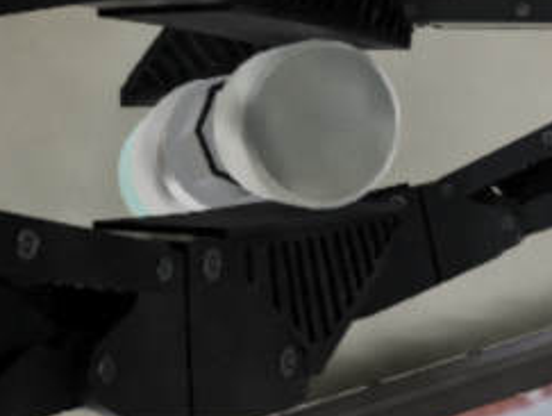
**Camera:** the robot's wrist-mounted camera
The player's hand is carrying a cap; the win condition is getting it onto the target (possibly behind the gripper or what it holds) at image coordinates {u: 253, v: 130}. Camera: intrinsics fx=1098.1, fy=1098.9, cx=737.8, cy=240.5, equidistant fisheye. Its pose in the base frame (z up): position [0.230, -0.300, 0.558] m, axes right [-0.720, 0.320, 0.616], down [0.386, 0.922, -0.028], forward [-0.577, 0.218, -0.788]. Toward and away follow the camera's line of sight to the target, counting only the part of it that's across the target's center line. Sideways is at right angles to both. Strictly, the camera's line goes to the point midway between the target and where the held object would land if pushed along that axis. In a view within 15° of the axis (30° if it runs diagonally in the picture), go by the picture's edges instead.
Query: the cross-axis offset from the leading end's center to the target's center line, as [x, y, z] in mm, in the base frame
[4.9, -1.6, 0.0]
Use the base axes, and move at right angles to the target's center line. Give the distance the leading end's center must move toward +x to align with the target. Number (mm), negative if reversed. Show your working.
Move toward the bottom of the picture ≈ -2.1 mm, along [-0.10, 0.99, 0.00]
Move further from the camera ≈ -4.7 mm, along [-0.99, -0.10, 0.00]
x: -2.1 × -0.1 + -4.7 × -0.99 = 4.9 mm
Final answer: 4.9
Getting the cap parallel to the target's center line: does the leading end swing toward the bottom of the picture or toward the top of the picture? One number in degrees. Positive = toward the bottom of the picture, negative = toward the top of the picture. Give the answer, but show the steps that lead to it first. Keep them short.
Leading end at [286, 124]
20 mm back along its center line: [316, 124]
If it were straight, that would be at [313, 110]
The difference has a component of 13.1 px toward the bottom of the picture
At about 5.47 px/mm, that's 13.1 / 5.47 = 2.4 mm
Its rear end leans asin(2.4 / 20) = 7° that way, so its leading end points toward the top of the picture
Final answer: 7
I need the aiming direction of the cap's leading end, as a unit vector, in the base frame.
[-0.02, -0.12, -0.99]
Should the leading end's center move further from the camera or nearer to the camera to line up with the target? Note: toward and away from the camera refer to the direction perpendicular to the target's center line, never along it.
nearer
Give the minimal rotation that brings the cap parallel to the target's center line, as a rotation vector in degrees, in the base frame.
[7, -1, 0]
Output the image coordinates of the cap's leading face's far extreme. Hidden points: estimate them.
[350, 91]
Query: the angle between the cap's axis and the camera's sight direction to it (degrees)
16
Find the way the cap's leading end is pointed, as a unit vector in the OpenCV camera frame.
[-0.64, -0.09, 0.77]
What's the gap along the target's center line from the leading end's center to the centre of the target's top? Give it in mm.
Can't tell exactly from nearly end-on: probably 2 to 26 mm. A look from the side would settle it.
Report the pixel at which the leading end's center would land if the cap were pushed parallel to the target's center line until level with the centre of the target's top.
[277, 128]
